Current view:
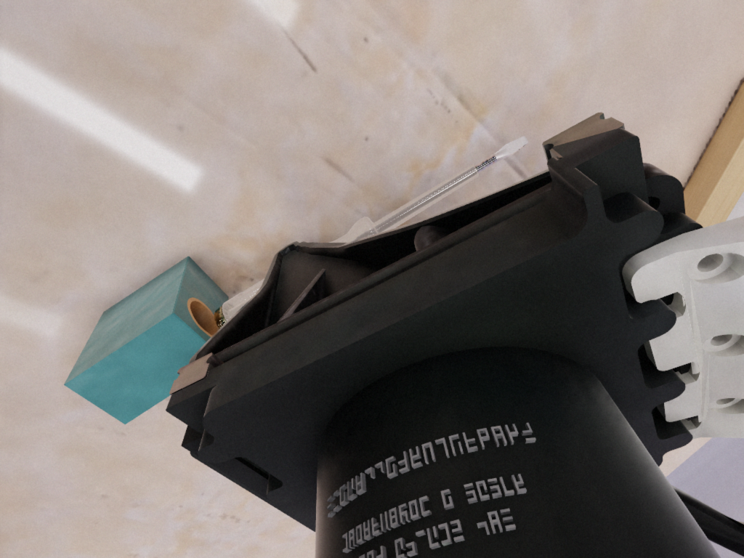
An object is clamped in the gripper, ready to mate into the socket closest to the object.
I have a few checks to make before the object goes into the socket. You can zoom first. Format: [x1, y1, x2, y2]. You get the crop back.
[180, 270, 280, 370]
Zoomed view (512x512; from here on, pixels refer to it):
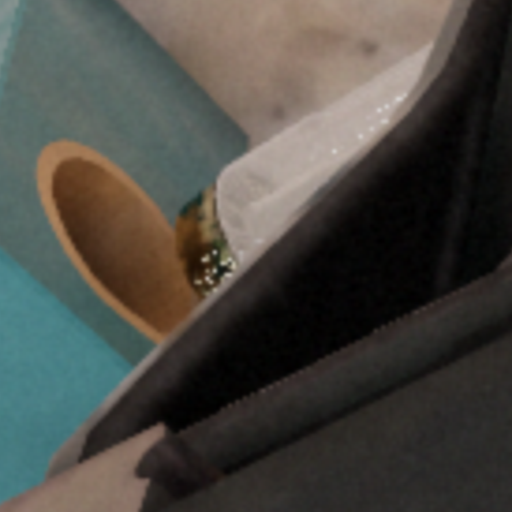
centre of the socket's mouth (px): (126,246)
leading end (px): (217,277)
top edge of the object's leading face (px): (172,212)
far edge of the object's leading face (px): (248,255)
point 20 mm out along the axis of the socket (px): (338,107)
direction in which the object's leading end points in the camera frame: [-0.85, 0.50, 0.13]
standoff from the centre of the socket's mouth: 2.4 mm
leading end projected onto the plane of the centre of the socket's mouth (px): (192,293)
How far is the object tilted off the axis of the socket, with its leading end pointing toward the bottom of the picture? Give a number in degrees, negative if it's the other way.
-2
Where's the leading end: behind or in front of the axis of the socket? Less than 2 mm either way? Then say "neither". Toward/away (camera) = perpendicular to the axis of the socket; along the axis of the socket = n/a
behind
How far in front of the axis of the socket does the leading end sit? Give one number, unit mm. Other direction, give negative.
-5.0
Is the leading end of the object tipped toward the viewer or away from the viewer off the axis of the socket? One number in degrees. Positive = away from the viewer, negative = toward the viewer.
6
